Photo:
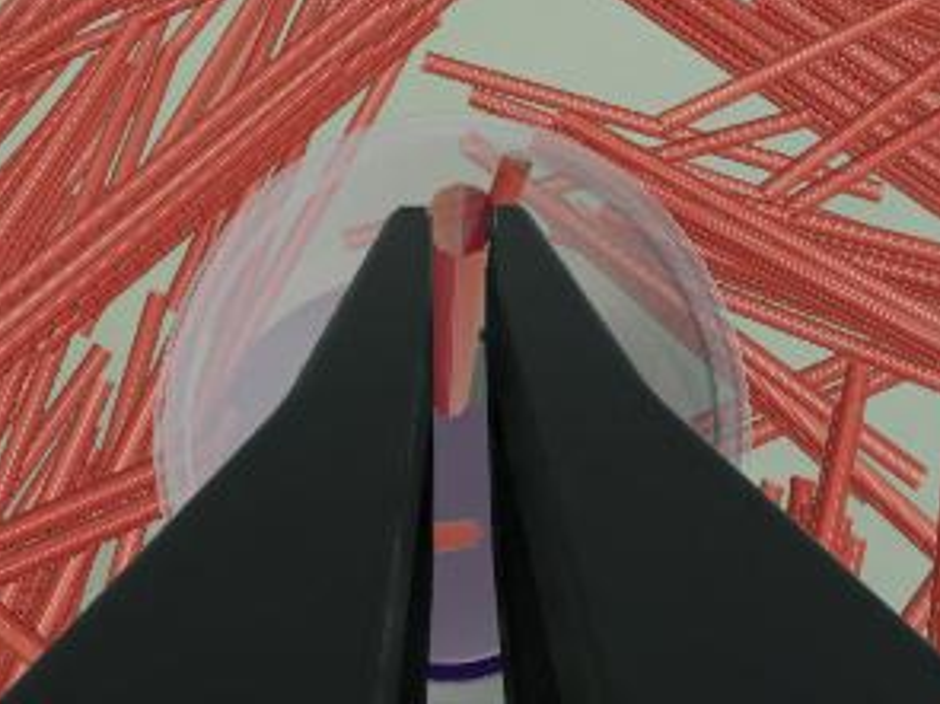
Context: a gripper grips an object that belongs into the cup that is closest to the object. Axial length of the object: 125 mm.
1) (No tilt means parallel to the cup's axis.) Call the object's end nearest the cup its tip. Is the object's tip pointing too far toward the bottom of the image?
No
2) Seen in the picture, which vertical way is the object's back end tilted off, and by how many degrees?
Down, 3.4°
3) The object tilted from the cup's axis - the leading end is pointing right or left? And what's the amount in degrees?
0.0°
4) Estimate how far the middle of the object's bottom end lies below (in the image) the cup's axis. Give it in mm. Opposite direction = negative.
0.2
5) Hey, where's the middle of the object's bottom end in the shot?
(450, 398)
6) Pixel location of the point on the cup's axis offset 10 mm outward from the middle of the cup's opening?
(454, 386)
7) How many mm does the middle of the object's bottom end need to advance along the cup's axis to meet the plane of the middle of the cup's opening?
Can't tell exactly from nearly end-on: probably 0 to 17 mm. A look from the side would help.
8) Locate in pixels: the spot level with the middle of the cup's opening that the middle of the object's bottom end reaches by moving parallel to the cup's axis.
(450, 399)
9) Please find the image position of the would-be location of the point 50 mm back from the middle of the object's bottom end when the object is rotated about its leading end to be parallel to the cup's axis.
(452, 328)
